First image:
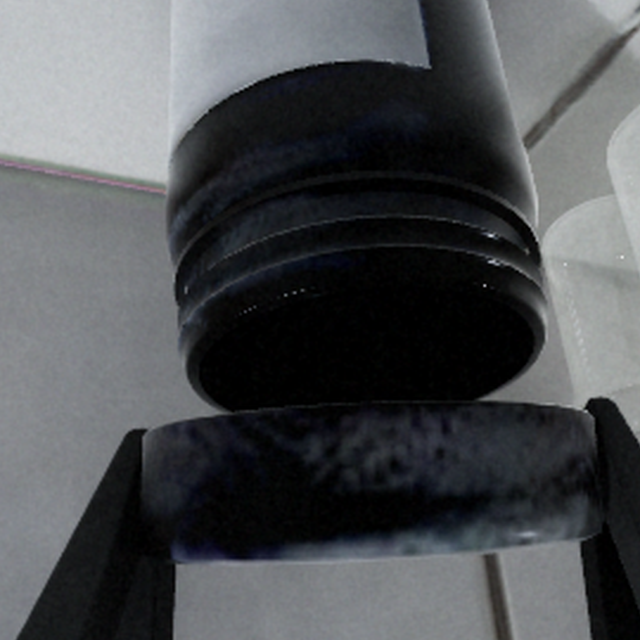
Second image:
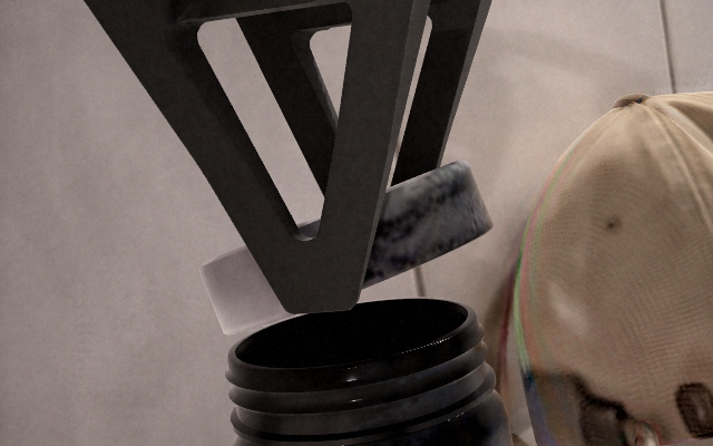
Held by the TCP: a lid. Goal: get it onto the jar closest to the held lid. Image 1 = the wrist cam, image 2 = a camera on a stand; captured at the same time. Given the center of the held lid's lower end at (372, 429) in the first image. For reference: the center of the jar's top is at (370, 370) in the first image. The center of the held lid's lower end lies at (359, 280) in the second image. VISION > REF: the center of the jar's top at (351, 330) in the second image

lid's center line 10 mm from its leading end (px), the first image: (374, 497)
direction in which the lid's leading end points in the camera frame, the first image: [-0.05, -0.98, 0.21]
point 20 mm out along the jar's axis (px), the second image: (336, 244)
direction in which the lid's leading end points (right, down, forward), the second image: [0.37, 0.93, 0.02]
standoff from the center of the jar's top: 0.011 m
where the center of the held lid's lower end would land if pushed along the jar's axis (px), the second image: (367, 328)
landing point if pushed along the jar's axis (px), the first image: (365, 362)
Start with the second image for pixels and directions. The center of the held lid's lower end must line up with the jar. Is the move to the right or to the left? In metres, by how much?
0.004 m left
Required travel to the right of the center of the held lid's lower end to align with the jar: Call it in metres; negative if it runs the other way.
-0.004
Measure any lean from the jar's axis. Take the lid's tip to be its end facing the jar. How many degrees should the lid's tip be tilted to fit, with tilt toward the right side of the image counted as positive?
-12°
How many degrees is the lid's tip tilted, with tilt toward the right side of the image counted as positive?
12°
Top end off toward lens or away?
away
